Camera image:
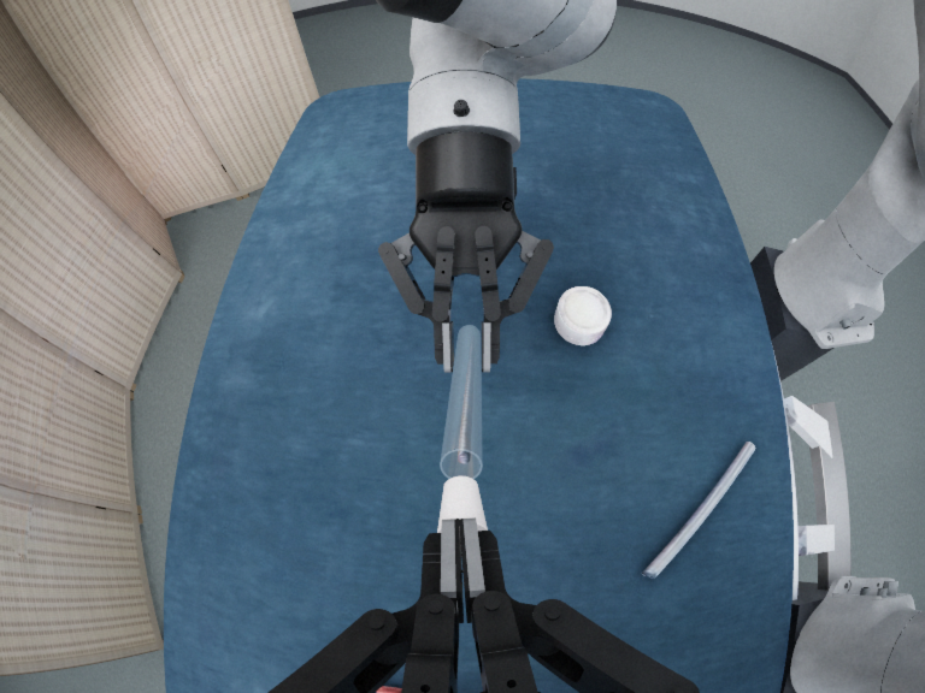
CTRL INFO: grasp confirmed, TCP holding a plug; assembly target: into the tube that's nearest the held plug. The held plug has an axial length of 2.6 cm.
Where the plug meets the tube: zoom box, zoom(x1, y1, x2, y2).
zoom(380, 420, 510, 550)
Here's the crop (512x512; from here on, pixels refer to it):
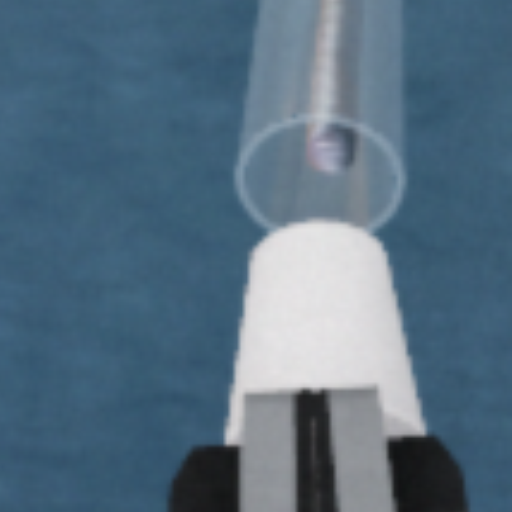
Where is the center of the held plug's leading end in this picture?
(318, 256)
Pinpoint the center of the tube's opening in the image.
(319, 183)
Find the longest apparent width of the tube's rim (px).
148 px
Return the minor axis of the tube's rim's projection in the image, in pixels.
115 px
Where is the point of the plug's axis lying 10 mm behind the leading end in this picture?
(321, 328)
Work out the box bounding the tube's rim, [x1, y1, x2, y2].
[246, 124, 393, 240]
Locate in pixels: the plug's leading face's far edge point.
(315, 293)
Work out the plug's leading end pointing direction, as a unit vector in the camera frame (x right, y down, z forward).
[-0.03, -0.58, 0.82]
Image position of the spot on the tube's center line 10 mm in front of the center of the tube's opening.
(317, 233)
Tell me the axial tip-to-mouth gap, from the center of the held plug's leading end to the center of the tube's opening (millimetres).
19.2 mm
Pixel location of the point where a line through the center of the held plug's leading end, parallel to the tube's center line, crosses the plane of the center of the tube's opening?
(323, 158)
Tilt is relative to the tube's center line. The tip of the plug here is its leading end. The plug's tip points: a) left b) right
a
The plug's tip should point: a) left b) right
b
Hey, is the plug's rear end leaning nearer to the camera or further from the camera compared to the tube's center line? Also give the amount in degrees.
Further, 14.4°
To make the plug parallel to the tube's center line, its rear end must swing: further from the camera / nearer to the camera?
Nearer
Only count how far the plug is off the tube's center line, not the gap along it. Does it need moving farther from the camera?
Yes.
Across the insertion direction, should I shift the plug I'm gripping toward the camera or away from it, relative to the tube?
I should shift it away from the camera.
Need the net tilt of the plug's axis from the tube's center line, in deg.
15.0°
